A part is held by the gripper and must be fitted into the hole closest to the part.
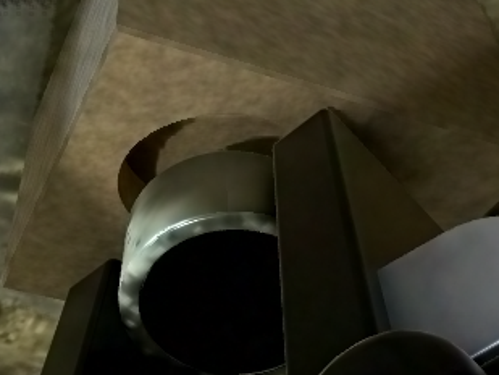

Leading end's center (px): (229, 236)
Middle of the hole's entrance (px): (222, 187)
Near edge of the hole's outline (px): (218, 114)
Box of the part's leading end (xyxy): [126, 149, 334, 315]
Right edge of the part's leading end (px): (334, 232)
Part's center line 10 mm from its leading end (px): (233, 300)
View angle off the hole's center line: 52°
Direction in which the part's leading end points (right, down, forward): [0.03, -0.41, 0.91]
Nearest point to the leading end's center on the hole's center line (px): (224, 219)
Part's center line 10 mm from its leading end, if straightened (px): (234, 317)
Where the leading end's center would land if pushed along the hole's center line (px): (228, 204)
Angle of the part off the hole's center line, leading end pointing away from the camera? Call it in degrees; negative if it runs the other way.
16
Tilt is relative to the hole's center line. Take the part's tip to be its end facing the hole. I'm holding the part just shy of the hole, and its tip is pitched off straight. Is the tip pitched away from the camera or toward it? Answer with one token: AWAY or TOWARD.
AWAY
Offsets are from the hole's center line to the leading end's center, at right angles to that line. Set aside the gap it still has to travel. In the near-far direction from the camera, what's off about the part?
It's too far from the camera.
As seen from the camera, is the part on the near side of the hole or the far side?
far
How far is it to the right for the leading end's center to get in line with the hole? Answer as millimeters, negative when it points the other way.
-1
